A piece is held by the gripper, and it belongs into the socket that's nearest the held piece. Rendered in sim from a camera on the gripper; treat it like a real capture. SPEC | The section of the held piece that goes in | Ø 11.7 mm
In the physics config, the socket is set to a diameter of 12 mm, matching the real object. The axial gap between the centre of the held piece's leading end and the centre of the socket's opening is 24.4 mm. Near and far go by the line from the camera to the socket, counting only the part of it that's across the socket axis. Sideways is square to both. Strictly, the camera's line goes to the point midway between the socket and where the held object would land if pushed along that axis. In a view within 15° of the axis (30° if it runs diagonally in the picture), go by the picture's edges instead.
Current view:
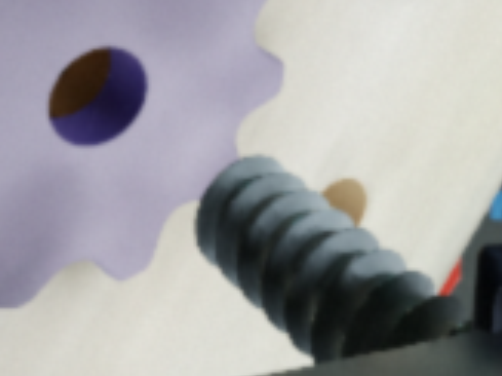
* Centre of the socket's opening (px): (99, 97)
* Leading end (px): (239, 198)
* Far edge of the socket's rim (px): (133, 122)
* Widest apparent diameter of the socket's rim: 109 px
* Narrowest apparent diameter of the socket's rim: 85 px
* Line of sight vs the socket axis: 36.7°
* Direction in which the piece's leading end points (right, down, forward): [-0.65, -0.30, 0.70]
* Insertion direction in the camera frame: [-0.71, -0.31, 0.64]
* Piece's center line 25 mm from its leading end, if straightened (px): (407, 322)
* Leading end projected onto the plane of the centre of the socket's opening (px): (118, 109)
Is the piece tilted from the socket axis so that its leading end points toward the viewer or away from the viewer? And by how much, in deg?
Away, 4.4°
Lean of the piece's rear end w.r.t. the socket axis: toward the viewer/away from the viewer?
Toward
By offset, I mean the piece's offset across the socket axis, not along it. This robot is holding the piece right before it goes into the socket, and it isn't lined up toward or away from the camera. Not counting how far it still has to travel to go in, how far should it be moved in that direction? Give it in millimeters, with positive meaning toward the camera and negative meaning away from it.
+3.1 mm
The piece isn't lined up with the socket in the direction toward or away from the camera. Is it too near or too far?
Too far
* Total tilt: 5.1°
